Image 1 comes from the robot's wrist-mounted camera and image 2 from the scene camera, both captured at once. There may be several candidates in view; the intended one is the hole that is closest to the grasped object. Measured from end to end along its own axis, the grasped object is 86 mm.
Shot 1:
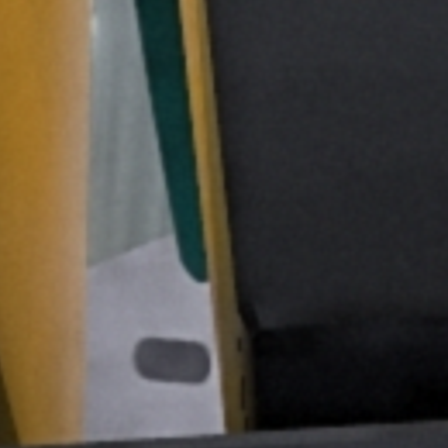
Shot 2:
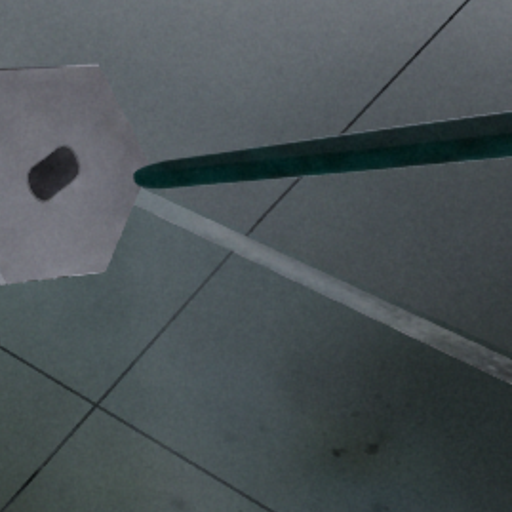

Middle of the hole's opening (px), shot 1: (173, 360)
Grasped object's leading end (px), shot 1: (203, 275)
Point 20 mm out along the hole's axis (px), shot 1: (217, 241)
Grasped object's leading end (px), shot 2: (138, 177)
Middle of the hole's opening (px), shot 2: (53, 173)
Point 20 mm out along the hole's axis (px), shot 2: (173, 180)
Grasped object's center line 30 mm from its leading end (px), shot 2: (430, 142)
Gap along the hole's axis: 15 mm
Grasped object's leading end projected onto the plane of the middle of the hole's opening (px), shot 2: (54, 172)
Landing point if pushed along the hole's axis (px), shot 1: (171, 360)
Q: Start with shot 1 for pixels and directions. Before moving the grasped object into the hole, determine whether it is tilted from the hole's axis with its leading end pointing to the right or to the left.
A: Right
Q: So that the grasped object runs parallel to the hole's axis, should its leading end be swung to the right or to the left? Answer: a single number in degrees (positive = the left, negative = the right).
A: 15
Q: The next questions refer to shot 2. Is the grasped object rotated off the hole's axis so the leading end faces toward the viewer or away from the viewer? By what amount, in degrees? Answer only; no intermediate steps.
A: Toward, 13 degrees
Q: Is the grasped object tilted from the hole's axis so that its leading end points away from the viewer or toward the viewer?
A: Toward
